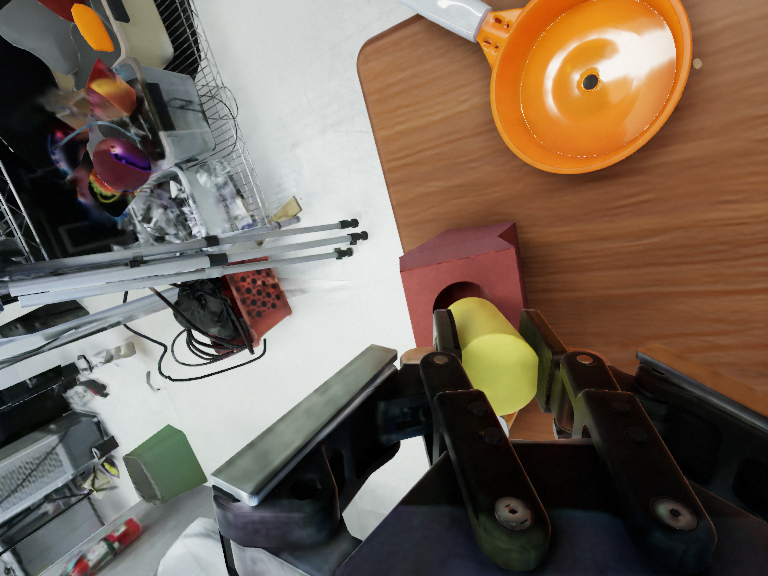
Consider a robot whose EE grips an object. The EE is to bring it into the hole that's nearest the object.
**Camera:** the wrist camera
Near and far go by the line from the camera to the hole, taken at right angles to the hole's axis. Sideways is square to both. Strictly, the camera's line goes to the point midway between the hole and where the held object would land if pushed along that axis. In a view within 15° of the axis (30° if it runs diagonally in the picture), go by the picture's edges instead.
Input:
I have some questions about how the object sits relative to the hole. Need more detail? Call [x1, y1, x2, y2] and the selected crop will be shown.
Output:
[360, 240, 560, 440]
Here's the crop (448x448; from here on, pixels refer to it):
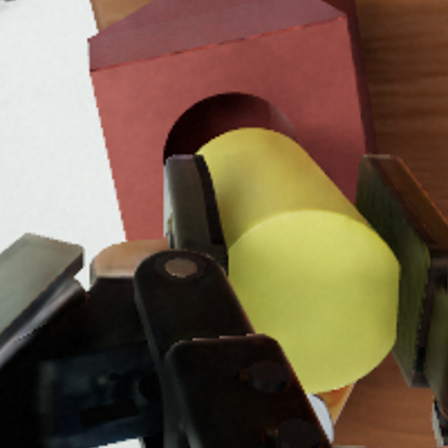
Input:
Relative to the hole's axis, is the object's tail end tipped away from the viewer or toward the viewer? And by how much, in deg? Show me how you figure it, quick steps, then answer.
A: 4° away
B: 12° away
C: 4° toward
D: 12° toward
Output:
Leading end at (250, 196)
50 mm back along its center line: (295, 281)
If it were straight, that would be at (303, 301)
The difference has a component of 20.6 px toward the viewer
At about 5.7 px/mm, that's 20.6 / 5.7 = 3.6 mm
Its tail end leans asin(3.6 / 50) = 4° that way, so its leading end points away from the viewer
Answer: C
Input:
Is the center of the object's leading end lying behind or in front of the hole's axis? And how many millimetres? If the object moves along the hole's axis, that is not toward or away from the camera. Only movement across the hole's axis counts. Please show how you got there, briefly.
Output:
Leading end at (250, 196), hole at (231, 158)
Gap along the axis ≈ 17.6 mm
Pushed straight in, it lands at (237, 170)
Its miss has a component of 12.9 px away from the viewer
Scale that way ≈ 4.14 px/mm
Offset = 12.9 / 4.14 = 3.1 mm
Answer: 3.1 mm behind
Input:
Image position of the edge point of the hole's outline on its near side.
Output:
(201, 100)
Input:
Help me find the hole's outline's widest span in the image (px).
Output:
137
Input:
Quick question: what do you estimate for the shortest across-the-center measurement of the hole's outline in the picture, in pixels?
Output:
128
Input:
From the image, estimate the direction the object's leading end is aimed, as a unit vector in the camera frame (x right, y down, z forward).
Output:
[0.05, -0.18, 0.98]
